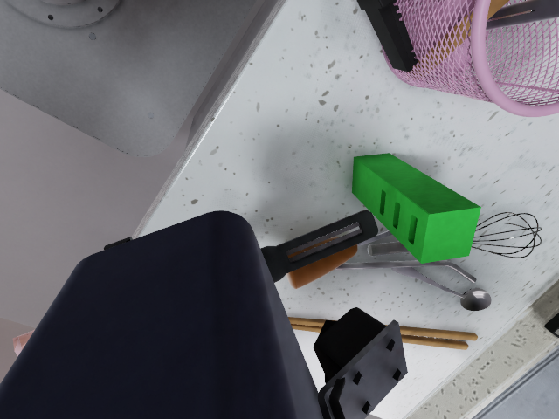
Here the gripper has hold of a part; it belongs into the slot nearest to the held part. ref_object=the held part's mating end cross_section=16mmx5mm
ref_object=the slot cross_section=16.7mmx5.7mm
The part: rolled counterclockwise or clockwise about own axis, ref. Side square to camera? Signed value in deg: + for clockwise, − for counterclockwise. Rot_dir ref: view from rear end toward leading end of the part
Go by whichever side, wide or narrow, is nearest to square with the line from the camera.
11
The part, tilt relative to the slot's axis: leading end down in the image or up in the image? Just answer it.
Up
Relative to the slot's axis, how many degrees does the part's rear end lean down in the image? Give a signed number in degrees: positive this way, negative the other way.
14
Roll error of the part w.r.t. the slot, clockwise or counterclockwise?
Counterclockwise
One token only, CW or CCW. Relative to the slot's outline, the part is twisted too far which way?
CCW
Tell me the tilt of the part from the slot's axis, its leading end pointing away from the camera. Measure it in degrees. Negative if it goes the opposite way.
-4
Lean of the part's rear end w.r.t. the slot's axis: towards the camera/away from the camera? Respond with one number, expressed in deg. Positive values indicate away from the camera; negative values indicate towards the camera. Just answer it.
4
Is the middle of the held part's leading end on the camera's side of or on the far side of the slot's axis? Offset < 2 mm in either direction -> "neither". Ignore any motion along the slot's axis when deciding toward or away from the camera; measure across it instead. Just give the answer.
Camera's side
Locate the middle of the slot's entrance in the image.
(396,215)
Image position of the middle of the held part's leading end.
(374,221)
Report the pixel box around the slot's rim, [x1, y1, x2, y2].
[392, 200, 400, 230]
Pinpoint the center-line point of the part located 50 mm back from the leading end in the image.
(293,254)
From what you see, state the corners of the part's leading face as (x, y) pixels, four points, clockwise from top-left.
(368,209), (371,209), (380,233), (376,232)
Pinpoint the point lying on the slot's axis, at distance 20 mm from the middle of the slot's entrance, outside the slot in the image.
(364,219)
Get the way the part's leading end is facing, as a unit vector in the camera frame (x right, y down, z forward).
[0.93, -0.37, 0.08]
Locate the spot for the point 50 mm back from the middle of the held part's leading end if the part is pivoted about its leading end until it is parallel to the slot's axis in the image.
(288,233)
